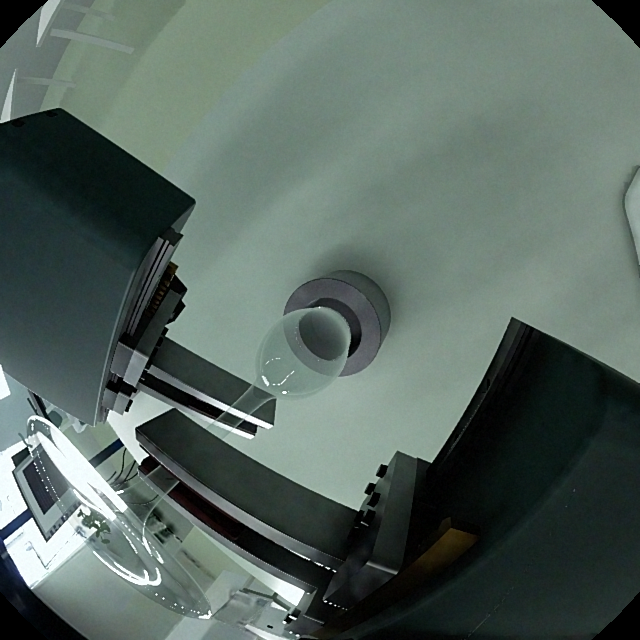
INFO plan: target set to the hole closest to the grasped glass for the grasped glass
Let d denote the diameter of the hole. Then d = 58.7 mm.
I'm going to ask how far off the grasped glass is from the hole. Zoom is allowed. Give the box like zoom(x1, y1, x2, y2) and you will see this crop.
zoom(160, 240, 420, 500)
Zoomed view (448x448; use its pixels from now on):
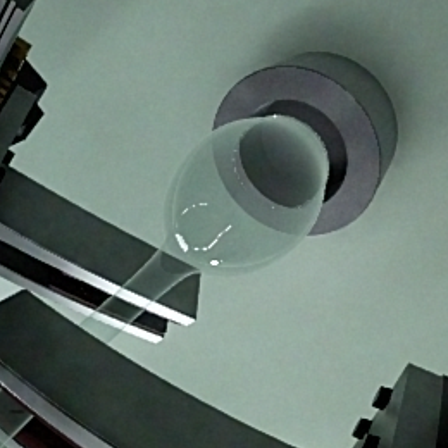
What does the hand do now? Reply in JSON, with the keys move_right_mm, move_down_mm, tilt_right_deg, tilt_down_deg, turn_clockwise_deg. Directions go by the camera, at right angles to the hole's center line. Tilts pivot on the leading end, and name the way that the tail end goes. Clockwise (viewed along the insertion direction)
{"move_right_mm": 2.9, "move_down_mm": -1.9, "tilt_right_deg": -7, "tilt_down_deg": 7, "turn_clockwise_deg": 0}
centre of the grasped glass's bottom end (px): (280, 164)
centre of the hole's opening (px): (291, 156)
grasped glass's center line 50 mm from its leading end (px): (247, 193)
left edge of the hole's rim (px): (239, 148)
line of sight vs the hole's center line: 29°
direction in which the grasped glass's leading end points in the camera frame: [0.27, -0.18, 0.95]
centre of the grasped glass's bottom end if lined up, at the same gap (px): (285, 161)
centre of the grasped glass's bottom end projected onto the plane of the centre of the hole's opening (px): (285, 158)
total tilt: 10°
